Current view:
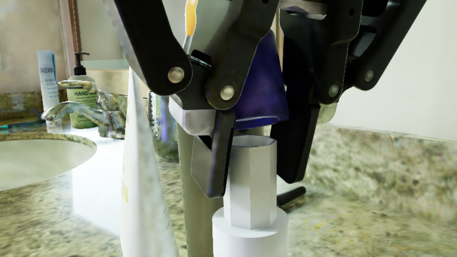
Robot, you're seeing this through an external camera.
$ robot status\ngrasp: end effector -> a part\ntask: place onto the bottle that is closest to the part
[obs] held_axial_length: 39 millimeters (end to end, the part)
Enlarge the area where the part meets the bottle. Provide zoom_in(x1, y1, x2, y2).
zoom_in(190, 50, 320, 180)
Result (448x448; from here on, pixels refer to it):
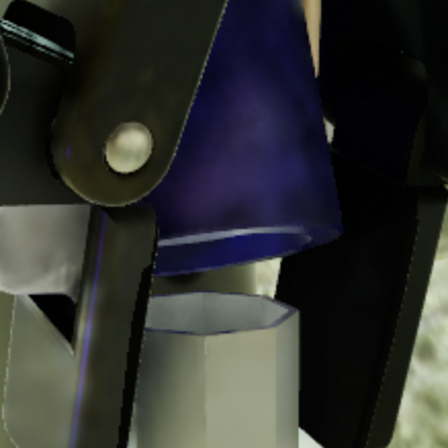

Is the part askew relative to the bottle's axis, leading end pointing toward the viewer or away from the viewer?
toward

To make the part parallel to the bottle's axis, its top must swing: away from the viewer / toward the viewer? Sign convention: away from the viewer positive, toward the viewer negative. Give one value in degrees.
-18.8

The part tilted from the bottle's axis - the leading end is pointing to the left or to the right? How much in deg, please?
right, 7.2 deg

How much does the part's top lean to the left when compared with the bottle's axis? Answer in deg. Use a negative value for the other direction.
7.2

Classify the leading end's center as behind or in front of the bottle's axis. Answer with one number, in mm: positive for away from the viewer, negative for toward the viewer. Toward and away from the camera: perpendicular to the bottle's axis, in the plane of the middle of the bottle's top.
-0.5

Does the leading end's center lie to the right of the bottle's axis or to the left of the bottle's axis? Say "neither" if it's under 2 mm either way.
neither
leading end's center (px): (202, 255)
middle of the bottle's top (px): (204, 311)
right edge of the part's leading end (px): (343, 235)
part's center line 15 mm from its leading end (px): (186, 138)
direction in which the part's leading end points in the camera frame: [0.13, 0.98, -0.13]
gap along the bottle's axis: 7.3 mm
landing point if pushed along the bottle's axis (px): (203, 312)
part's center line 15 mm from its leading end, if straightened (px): (201, 134)
